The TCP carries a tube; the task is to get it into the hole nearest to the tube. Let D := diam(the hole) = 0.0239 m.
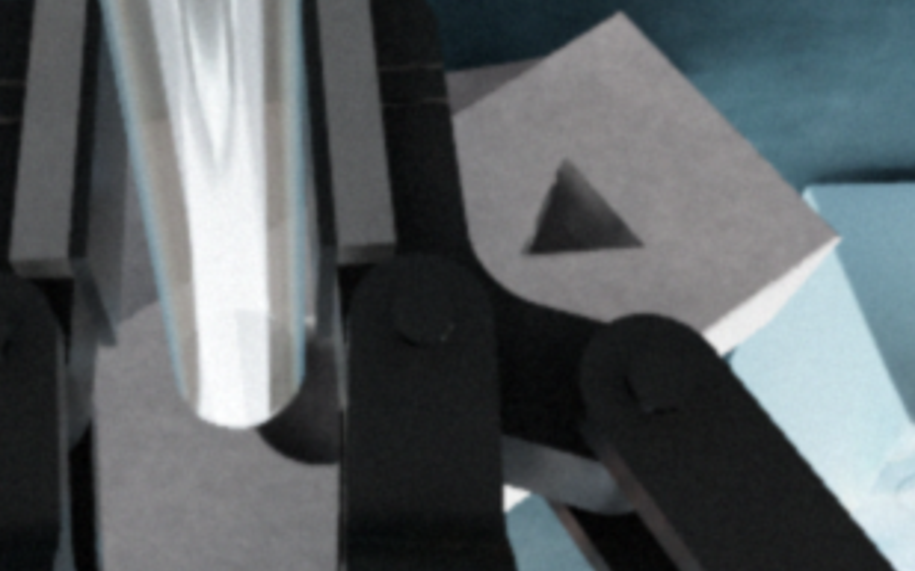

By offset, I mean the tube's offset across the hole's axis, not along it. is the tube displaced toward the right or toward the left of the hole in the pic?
toward the left

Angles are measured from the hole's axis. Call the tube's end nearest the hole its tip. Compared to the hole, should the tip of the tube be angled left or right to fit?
Right.

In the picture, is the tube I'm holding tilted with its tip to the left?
Yes

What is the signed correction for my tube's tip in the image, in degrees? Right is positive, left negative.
4.0°

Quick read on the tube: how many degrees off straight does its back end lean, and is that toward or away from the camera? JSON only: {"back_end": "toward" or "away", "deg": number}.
{"back_end": "away", "deg": 7.4}

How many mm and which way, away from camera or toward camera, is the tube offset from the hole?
4 mm away from the camera.

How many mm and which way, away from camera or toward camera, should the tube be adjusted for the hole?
4 mm toward the camera.

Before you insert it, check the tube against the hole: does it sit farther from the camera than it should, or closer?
Farther
